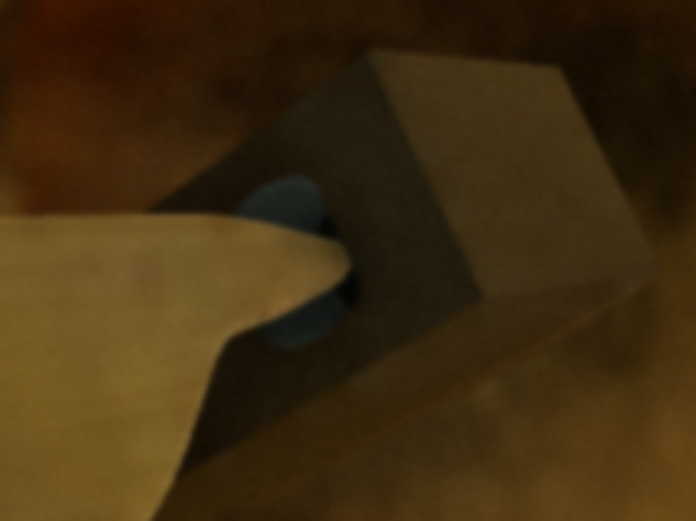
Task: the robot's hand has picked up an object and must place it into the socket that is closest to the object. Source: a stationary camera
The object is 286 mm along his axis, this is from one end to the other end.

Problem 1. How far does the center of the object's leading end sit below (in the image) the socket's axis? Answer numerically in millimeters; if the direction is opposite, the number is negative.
0.8
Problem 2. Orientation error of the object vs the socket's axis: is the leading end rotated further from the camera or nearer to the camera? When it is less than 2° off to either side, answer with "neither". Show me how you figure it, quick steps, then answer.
Leading end at (326, 267)
30 mm back along its center line: (116, 290)
If it were straight, that would be at (82, 291)
The difference has a component of 32.2 px nearer to the camera
At about 10.71 px/mm, that's 32.2 / 10.71 = 3.0 mm
Its back end leans asin(3.0 / 30) = 6° that way, so its leading end points further from the camera
=> Further
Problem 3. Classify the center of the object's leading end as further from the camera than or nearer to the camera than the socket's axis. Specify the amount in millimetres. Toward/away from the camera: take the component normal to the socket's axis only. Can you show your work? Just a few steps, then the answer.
Leading end at (326, 267), socket at (288, 262)
Gap along the axis ≈ 1.4 mm
Pushed straight in, it lands at (336, 267)
Its miss has a component of 47.0 px nearer to the camera
Scale that way ≈ 9.45 px/mm
Offset = 47.0 / 9.45 = 5.0 mm
=> Nearer, 5.0 mm
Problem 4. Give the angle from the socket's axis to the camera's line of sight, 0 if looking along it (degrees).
36°
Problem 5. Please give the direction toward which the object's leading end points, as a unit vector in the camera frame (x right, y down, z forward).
[0.48, 0.00, 0.88]
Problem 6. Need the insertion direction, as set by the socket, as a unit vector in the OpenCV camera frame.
[0.56, -0.01, 0.83]
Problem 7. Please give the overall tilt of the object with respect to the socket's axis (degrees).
6°
